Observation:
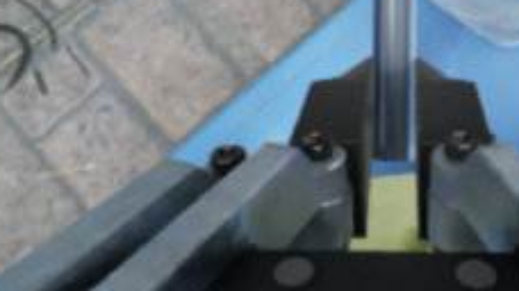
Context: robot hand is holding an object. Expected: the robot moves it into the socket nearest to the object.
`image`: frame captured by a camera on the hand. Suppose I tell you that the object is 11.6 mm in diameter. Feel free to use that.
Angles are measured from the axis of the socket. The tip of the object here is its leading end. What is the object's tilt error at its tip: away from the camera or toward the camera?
The tip is off by 22° toward the camera.
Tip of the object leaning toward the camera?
Yes
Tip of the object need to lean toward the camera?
No
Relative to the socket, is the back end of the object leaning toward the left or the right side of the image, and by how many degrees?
Toward the right side, 10 degrees
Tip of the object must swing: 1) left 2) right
2
